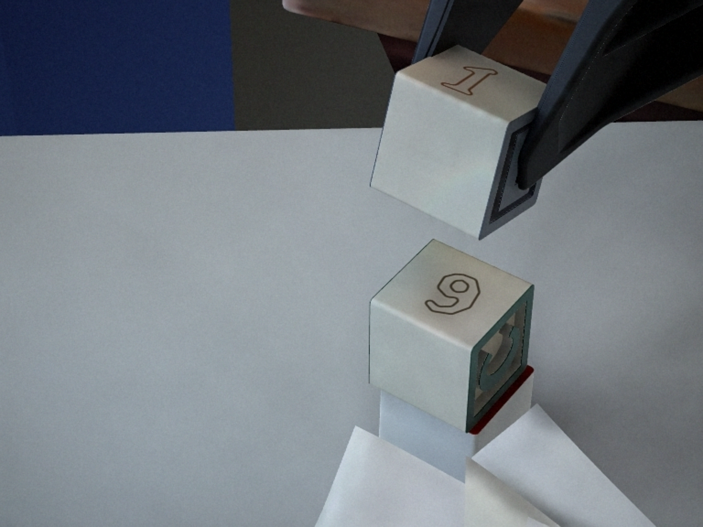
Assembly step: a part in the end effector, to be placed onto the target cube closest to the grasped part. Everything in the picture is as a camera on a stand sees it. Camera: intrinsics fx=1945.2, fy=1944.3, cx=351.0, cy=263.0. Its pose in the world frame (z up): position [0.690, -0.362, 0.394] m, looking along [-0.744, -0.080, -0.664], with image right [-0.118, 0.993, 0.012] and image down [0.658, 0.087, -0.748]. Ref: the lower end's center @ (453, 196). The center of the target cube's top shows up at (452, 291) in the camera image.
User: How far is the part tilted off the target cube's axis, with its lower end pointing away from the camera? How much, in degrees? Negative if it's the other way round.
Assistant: -13

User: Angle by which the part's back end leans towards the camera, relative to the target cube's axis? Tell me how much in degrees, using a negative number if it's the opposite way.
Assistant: -13

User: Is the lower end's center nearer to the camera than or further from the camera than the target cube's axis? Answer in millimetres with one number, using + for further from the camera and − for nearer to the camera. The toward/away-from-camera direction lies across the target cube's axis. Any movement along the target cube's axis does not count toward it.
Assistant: +0.9

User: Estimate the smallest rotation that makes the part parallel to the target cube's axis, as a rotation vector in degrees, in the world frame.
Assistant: [10, 13, 0]

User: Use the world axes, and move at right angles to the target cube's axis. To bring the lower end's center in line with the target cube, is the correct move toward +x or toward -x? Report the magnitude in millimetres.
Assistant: +x, 0.9 mm

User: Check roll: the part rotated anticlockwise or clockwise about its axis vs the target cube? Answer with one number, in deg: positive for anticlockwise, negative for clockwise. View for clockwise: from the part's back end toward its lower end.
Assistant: +1

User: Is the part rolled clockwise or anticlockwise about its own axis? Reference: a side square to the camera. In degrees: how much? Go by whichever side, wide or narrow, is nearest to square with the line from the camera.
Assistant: Clockwise, 23 deg

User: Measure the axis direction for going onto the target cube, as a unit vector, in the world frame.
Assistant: [0.00, 0.00, -1.00]

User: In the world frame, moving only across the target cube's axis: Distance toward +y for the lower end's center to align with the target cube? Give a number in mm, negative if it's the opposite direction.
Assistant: +1.3

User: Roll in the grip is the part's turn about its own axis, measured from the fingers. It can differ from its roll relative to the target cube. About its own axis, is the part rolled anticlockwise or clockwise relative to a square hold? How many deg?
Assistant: Anticlockwise, 2 deg

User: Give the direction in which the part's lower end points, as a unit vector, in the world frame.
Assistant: [0.23, -0.18, -0.96]

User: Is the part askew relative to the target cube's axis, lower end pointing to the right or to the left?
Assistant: Left

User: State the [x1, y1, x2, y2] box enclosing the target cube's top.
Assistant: [368, 236, 536, 350]

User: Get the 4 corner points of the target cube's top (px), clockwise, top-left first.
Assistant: (368, 299), (434, 236), (536, 283), (472, 350)

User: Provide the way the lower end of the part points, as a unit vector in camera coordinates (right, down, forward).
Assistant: [-0.21, 0.85, 0.48]

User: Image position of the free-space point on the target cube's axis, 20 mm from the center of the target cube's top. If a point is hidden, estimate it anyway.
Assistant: (456, 230)

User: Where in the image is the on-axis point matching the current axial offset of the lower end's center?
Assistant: (458, 199)

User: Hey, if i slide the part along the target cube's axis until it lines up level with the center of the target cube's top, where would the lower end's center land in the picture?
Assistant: (447, 288)
